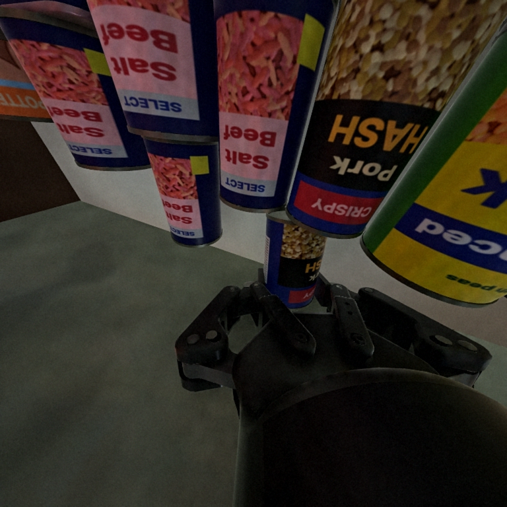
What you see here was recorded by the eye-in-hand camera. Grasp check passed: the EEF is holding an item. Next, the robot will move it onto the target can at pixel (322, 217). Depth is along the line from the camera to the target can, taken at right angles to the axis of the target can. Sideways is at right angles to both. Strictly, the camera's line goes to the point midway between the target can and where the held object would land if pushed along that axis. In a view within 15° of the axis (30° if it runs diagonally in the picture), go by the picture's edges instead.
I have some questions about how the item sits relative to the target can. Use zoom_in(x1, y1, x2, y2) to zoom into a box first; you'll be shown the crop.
zoom_in(220, 140, 440, 360)
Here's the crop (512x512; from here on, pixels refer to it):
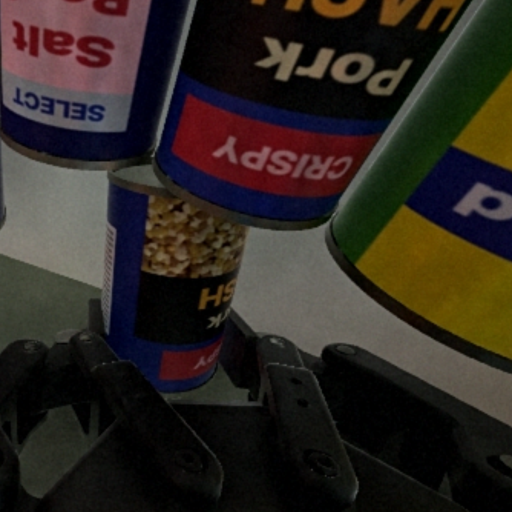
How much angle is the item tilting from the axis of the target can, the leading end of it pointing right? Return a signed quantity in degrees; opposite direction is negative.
-9
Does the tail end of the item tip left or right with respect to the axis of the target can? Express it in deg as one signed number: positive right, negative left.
9
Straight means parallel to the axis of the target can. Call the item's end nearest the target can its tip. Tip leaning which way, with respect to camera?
Away from the camera.
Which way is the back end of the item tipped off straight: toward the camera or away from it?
The back end is tipped toward the camera.
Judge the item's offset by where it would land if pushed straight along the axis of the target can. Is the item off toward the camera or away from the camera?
away from the camera
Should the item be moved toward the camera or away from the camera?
toward the camera
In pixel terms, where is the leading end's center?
(182, 170)
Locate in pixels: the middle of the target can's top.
(238, 180)
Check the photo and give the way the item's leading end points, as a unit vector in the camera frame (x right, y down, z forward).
[0.02, -0.89, -0.45]
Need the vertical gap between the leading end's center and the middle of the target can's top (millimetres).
6.5
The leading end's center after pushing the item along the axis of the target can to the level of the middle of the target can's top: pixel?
(187, 152)
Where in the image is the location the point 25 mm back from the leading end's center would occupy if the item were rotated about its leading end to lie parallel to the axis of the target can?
(164, 229)
